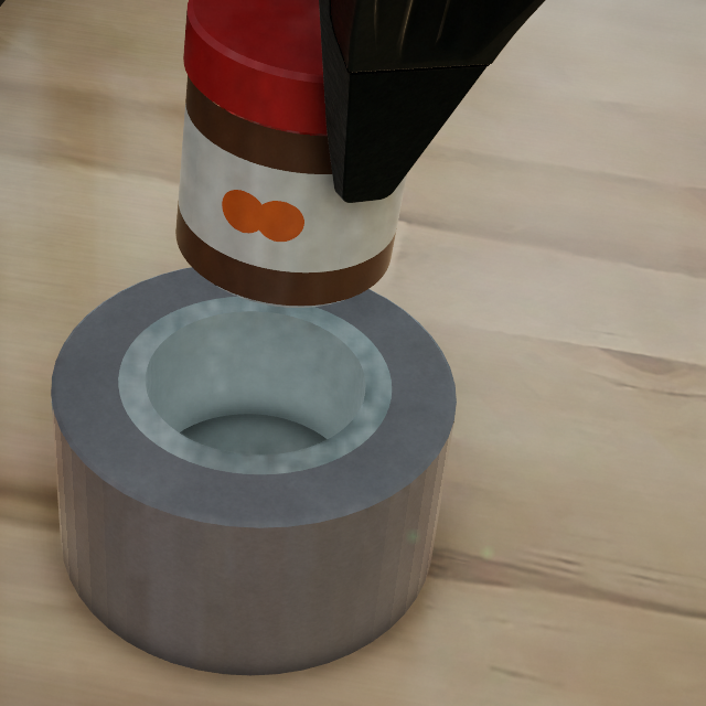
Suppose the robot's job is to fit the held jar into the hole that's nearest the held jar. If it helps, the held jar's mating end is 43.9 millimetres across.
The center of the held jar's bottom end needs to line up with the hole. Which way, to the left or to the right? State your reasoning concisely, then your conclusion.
Bottom at (283, 247), hole at (256, 379)
Gap along the axis ≈ 31.0 mm
Pushed straight in, it lands at (276, 363)
Its miss has a component of 19.3 px to the right
Scale that way ≈ 4.64 px/mm
Offset = 19.3 / 4.64 = 4.2 mm
So: left
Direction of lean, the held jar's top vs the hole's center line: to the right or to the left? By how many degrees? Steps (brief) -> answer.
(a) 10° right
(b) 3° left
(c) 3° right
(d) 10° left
Bottom at (283, 247)
50 mm back along its center line: (312, 25)
If it were straight, that would be at (296, 24)
The difference has a component of 15.9 px to the right
At about 5.48 px/mm, that's 15.9 / 5.48 = 2.9 mm
Its top leans asin(2.9 / 50) = 3° that way, so its bottom points to the left
So: c
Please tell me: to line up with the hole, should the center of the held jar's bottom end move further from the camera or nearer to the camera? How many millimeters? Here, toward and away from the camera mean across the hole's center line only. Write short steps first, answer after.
Bottom at (283, 247), hole at (256, 379)
Gap along the axis ≈ 31.0 mm
Pushed straight in, it lands at (276, 363)
Its miss has a component of 16.7 px further from the camera
Scale that way ≈ 3.0 px/mm
Offset = 16.7 / 3.0 = 5.6 mm
So: nearer, 5.6 mm
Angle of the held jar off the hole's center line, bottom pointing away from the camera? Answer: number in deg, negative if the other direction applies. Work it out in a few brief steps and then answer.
Bottom at (283, 247)
50 mm back along its center line: (312, 25)
If it were straight, that would be at (296, 24)
The difference has a component of 0.5 px further from the camera
At about 2.55 px/mm, that's 0.5 / 2.55 = 0.2 mm
Its top leans asin(0.2 / 50) = 0° that way
So: 0
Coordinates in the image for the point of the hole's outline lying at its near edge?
(251, 454)
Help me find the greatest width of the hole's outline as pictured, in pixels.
220 px
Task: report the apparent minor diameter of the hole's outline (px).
143 px
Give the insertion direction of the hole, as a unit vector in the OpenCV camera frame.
[-0.08, 0.77, 0.63]
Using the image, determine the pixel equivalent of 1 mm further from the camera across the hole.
3.0
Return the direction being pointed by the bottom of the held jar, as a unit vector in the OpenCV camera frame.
[-0.14, 0.77, 0.63]
